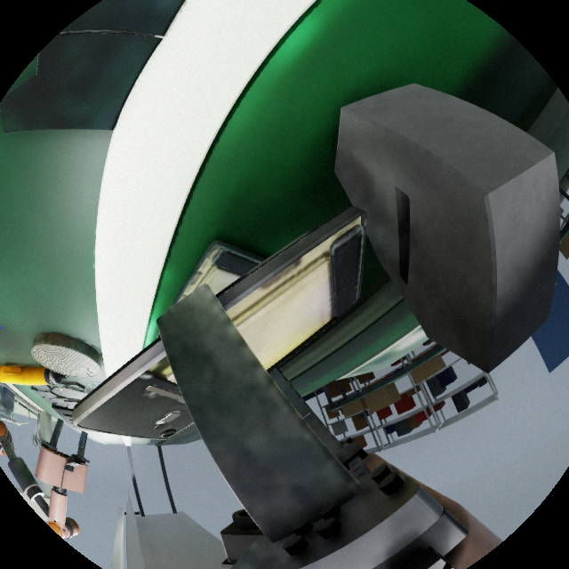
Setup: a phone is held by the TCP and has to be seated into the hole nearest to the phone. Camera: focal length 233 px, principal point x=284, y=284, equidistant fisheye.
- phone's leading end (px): x=359, y=260
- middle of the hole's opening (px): x=404, y=246
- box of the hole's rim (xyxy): [394, 184, 409, 286]
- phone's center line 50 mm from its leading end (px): x=287, y=316
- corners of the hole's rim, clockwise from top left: x=394, y=184, x=409, y=197, x=407, y=286, x=399, y=275
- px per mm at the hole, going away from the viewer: 0.6
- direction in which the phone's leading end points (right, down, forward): [0.79, -0.58, 0.20]
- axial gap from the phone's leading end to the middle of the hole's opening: 25.4 mm
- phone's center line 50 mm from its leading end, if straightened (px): x=280, y=302
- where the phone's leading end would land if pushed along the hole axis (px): x=396, y=239
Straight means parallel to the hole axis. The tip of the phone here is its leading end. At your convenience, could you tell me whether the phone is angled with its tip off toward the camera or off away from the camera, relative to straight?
Away
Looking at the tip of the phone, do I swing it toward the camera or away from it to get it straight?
Toward
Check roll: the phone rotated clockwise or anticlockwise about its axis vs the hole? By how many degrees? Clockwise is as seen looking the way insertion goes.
clockwise, 1°
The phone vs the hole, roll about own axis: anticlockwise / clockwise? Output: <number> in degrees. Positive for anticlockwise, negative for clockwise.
-1
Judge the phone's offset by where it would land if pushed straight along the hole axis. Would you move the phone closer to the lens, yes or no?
Yes
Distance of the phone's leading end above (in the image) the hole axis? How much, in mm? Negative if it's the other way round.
5.3
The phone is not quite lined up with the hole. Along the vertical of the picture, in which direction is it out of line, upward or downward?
Upward
